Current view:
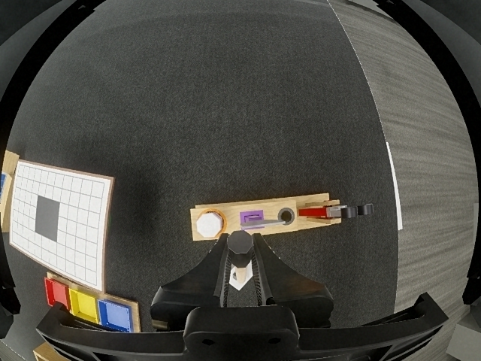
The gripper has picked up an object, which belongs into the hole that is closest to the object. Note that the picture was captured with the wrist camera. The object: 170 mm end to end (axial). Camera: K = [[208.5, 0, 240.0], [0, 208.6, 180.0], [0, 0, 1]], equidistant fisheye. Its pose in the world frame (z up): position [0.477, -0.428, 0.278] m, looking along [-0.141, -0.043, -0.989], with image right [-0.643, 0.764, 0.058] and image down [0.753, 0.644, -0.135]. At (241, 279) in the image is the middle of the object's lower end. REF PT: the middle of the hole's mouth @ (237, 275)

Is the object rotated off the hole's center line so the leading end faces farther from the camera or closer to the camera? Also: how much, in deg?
26 deg farther

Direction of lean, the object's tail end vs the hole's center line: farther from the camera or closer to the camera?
closer

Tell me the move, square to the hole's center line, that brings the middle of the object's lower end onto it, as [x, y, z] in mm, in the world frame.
[0.6, -5.3, 0.0]

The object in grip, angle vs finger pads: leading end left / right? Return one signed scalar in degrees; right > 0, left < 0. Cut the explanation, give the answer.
0

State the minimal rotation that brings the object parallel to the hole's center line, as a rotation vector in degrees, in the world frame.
[-19, 18, 0]

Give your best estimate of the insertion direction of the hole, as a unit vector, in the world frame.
[0.00, 0.00, -1.00]

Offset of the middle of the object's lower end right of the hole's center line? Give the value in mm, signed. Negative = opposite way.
4

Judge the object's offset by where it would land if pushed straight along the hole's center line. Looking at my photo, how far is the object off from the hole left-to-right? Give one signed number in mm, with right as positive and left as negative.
+4 mm

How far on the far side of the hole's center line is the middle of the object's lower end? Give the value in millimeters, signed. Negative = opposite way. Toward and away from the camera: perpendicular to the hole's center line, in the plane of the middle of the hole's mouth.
4

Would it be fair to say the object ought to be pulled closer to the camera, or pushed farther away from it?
pulled

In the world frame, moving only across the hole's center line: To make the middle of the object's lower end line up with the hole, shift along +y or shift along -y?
-y
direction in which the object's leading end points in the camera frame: [0.01, 0.56, 0.83]

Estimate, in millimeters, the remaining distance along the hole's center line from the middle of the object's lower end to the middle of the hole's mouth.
Can't tell exactly from this far: roughly 0 to 14 mm. A closer look would settle it.
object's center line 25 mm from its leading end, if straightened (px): (242, 286)
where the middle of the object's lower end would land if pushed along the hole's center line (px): (240, 277)
